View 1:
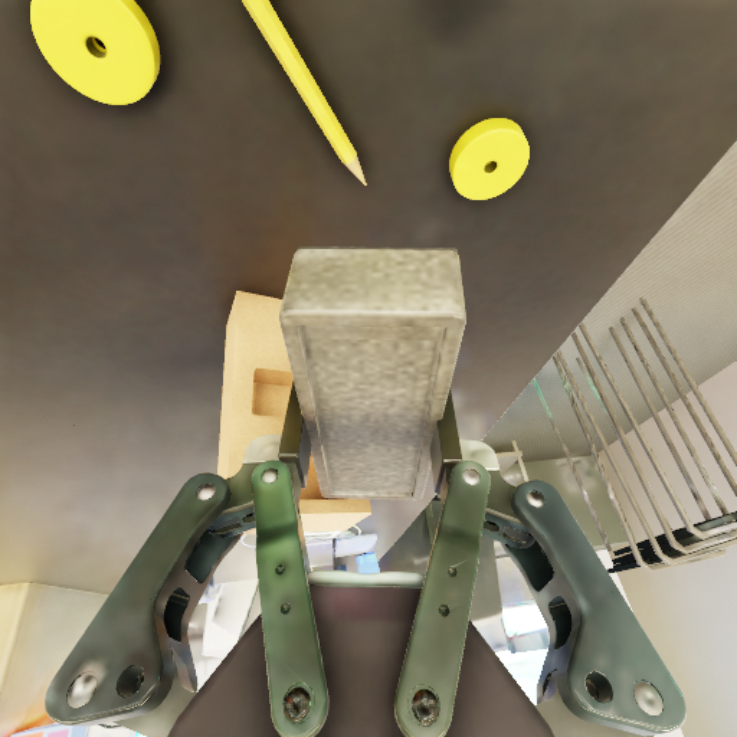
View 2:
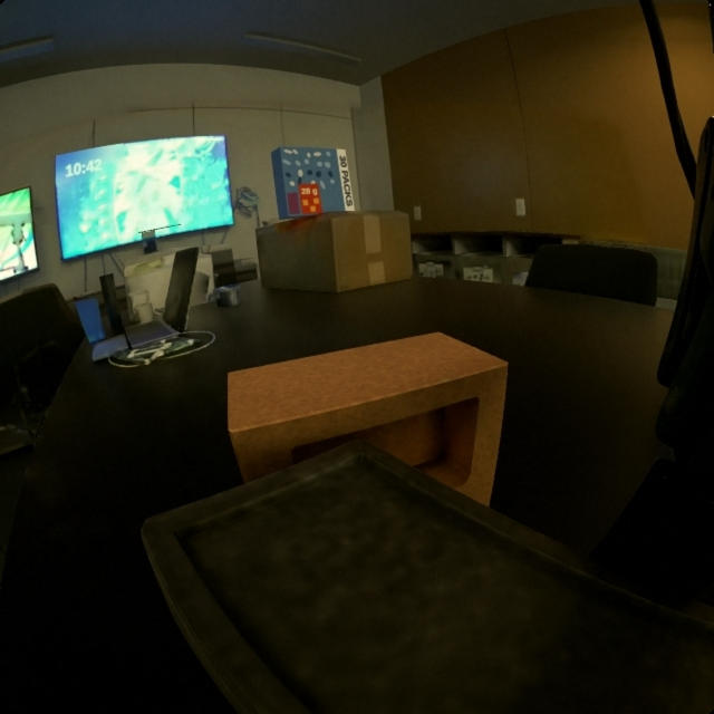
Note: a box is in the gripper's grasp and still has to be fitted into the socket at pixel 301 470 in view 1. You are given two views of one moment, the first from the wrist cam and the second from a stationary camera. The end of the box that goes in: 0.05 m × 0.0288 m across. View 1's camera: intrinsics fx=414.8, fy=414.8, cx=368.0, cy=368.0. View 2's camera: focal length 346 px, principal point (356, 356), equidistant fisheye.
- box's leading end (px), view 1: (373, 472)
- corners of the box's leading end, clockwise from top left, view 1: (327, 446), (419, 448), (422, 501), (323, 499)
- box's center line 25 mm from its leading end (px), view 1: (373, 451)
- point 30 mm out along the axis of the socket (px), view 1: (322, 447)
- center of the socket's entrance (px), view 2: (395, 470)
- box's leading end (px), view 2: (267, 528)
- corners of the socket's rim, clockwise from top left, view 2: (287, 448), (479, 395), (470, 481), (308, 537)
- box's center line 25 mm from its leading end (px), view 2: (358, 610)
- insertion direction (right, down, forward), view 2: [-0.34, -0.29, 0.89]
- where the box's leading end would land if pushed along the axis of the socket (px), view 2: (260, 490)
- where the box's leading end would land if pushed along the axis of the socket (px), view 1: (362, 481)
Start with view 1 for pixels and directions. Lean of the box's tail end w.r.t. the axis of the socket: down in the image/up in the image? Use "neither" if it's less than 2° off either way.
neither
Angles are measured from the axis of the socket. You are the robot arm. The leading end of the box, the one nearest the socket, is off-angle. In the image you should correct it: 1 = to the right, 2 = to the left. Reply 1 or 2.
2
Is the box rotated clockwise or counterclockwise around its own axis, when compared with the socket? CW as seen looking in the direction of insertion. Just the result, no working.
clockwise
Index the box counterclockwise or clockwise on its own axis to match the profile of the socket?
counterclockwise
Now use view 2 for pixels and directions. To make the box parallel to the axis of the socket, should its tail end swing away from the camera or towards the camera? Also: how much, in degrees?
11° towards
